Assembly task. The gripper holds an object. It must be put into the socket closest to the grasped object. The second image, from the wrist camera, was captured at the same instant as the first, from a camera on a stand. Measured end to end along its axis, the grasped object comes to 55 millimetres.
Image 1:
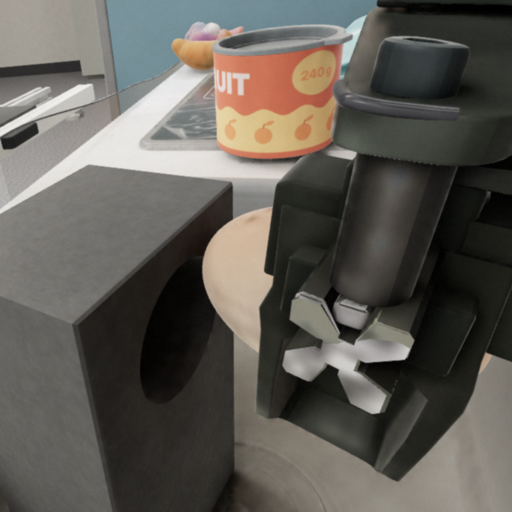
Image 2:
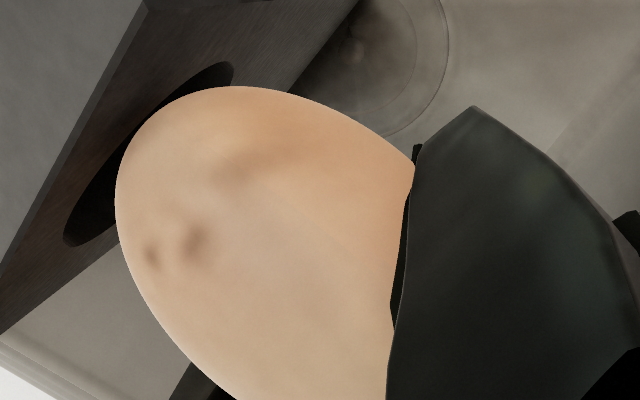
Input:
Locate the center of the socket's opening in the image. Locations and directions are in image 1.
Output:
(183, 329)

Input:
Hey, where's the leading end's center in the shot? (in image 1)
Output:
(210, 249)

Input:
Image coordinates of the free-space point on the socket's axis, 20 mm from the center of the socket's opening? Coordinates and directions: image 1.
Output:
(266, 357)

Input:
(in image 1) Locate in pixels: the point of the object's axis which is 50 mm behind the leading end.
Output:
(455, 342)

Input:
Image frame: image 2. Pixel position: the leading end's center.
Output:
(144, 124)

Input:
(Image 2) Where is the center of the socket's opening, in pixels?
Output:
(154, 156)

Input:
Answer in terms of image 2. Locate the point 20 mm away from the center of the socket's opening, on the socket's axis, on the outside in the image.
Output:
(253, 239)

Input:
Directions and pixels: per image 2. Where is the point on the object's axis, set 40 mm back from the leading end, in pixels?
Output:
(384, 330)

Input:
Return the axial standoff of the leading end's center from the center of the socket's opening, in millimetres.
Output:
1.1 mm

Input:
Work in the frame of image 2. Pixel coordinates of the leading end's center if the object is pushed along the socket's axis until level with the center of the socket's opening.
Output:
(137, 118)

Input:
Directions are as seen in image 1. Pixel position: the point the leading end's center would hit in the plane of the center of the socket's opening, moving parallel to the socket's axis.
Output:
(206, 248)

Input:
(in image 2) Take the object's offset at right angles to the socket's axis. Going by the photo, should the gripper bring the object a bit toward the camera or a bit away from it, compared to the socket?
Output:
A bit away from the camera, 20.1 mm.

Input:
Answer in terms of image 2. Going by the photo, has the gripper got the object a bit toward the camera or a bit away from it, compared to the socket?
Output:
A bit toward the camera, 20.1 mm.

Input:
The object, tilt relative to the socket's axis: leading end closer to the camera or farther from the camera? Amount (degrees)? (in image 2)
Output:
Closer, 8.1°

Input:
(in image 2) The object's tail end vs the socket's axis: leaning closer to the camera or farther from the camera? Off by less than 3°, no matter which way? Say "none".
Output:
Farther
